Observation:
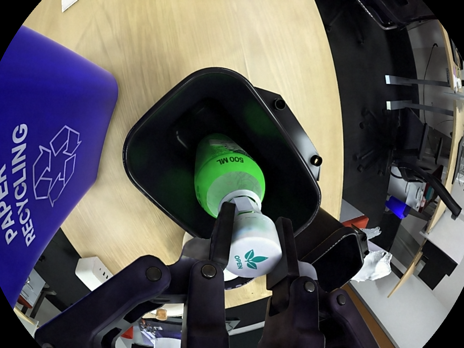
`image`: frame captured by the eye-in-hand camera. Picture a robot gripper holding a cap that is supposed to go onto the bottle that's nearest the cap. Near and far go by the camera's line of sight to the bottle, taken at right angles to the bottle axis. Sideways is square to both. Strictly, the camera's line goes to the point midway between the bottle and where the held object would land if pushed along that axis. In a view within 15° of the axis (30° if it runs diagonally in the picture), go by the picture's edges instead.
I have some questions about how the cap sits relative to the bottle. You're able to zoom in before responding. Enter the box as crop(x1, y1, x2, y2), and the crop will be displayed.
crop(190, 190, 290, 290)
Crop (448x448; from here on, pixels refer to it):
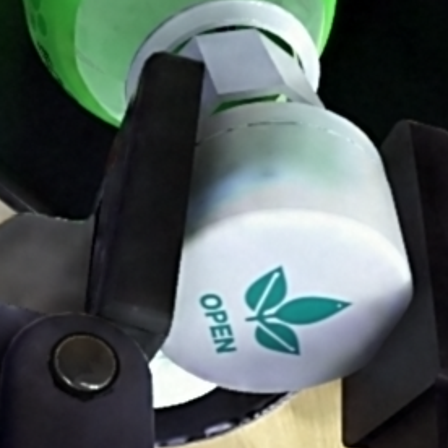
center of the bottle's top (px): (252, 156)
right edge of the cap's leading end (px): (381, 162)
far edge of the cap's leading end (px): (300, 273)
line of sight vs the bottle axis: 39.1 deg
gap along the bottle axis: 12.3 mm
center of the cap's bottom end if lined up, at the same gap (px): (276, 210)
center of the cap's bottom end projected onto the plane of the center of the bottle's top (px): (246, 142)
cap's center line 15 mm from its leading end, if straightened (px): (303, 276)
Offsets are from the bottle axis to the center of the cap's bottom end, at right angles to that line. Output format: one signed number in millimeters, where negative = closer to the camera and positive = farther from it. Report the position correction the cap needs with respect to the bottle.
2.8
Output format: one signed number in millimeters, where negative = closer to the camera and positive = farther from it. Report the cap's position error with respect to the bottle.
-2.8
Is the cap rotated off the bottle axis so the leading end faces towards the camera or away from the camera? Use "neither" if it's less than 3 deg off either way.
away
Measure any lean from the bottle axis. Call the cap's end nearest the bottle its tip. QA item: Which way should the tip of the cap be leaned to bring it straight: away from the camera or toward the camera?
The tip should be leaned 4.4° toward the camera.
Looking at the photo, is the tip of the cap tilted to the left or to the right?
To the right.
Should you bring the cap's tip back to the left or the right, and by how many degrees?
The left, 11.2°
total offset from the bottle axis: 2.8 mm
